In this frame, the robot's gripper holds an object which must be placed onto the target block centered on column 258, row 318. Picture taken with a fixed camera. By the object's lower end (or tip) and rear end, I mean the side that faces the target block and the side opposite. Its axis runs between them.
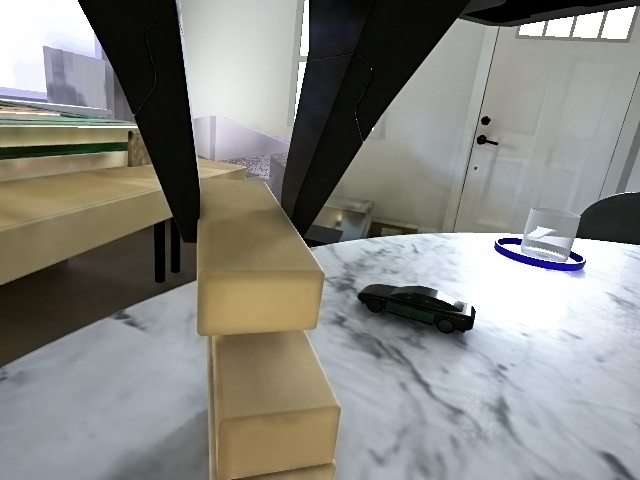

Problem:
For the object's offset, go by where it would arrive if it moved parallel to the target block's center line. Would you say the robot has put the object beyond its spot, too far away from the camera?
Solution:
Yes
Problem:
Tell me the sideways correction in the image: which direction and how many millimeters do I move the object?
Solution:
Right, 5.6 mm
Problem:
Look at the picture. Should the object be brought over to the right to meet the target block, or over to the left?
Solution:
right
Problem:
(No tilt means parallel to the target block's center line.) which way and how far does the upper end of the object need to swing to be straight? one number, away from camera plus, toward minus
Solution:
+4°
